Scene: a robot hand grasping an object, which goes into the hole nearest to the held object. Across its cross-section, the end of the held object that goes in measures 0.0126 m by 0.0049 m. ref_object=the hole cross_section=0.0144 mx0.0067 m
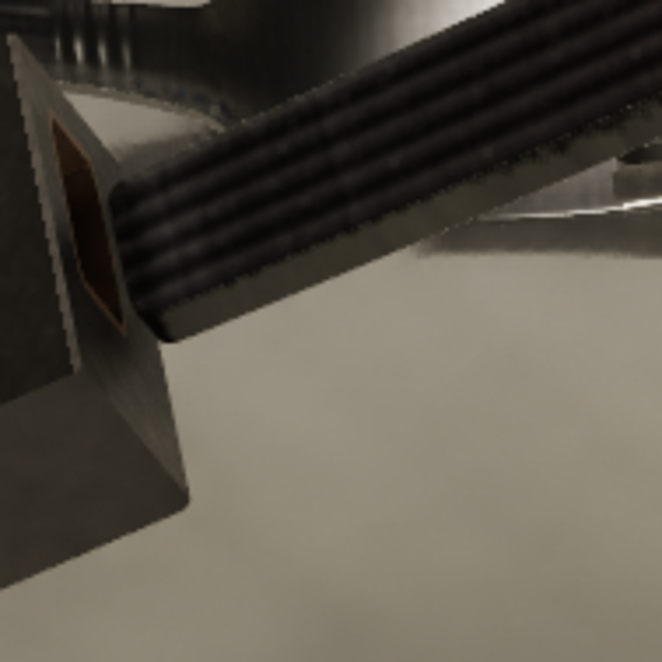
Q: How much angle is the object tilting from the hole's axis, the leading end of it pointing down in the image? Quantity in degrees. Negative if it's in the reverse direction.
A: 0
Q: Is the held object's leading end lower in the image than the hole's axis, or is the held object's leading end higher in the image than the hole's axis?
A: Lower
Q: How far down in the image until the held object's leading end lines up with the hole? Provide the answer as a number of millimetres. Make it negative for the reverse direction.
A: -4.0
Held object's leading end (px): x=131, y=269
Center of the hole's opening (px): x=87, y=222
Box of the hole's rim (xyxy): [49, 112, 126, 332]
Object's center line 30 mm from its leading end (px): x=543, y=86
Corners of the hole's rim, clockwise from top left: x=49, y=112, x=93, y=169, x=126, y=332, x=81, y=276
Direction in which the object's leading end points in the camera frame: [-0.88, 0.40, 0.26]
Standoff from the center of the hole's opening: 1.3 mm
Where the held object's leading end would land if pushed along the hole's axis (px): x=113, y=277
